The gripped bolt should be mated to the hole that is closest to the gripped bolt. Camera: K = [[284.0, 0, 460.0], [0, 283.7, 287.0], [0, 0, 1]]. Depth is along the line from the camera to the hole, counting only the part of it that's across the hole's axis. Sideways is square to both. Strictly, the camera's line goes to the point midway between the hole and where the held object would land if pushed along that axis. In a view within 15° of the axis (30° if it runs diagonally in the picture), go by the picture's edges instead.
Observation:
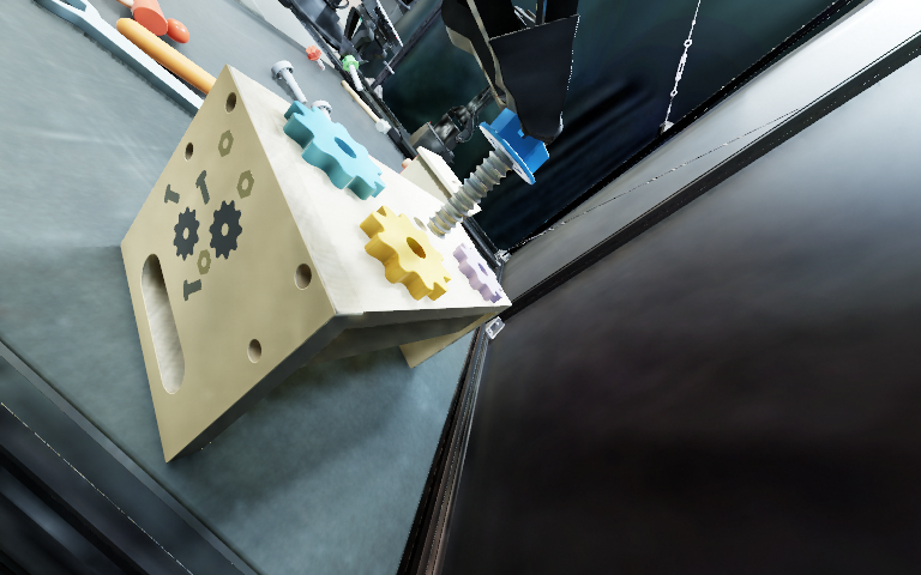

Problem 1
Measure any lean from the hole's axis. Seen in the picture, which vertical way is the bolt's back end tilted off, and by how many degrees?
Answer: Up, 5°
